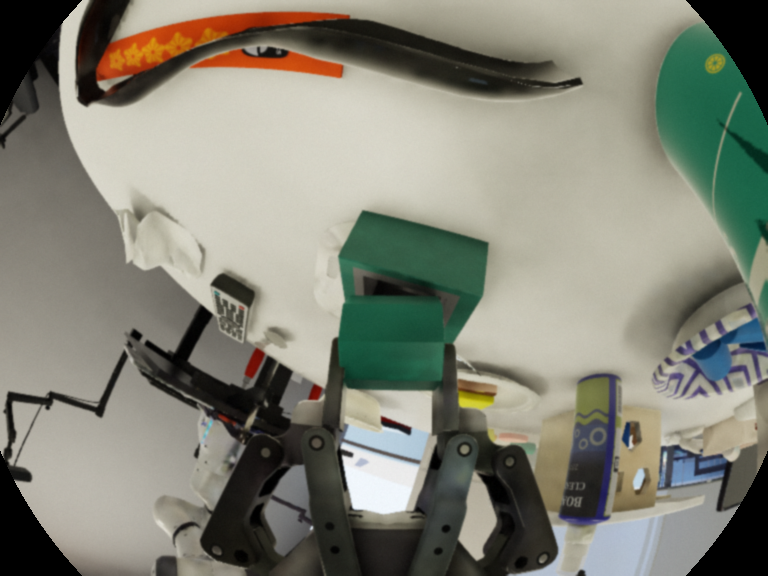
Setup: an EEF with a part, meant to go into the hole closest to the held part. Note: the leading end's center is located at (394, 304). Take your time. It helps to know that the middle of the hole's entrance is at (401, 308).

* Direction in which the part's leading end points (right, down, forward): [0.05, -0.83, 0.56]
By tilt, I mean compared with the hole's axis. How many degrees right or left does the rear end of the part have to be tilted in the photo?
14.3° left.
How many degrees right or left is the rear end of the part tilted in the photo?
14.3° right.
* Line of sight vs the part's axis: 59.1 degrees
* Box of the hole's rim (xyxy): [363, 275, 447, 334]
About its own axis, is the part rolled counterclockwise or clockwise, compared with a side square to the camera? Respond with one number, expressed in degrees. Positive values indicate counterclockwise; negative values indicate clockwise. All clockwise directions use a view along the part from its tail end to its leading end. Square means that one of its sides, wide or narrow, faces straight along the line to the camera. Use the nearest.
+2.4
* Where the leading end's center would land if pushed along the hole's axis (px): (397, 294)
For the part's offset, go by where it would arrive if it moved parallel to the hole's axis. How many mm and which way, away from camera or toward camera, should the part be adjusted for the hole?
11.3 mm away from the camera.
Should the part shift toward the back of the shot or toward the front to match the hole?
Toward the back
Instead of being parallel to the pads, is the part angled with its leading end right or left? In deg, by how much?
Left, 0.1 degrees
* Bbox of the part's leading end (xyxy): [349, 293, 438, 315]
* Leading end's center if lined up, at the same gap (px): (398, 317)
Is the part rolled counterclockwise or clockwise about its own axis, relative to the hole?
Counterclockwise
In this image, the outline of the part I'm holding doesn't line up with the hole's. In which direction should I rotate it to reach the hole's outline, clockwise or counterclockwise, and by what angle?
Clockwise, 5.4°.
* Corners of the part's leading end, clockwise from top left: (349, 293), (438, 294), (434, 315), (355, 314)
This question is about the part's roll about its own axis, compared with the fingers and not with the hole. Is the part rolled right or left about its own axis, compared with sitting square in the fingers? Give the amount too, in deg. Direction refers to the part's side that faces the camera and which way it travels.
Left, 6.5 degrees
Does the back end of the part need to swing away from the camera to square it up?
Yes
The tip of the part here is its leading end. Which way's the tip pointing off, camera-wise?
Away from the camera.
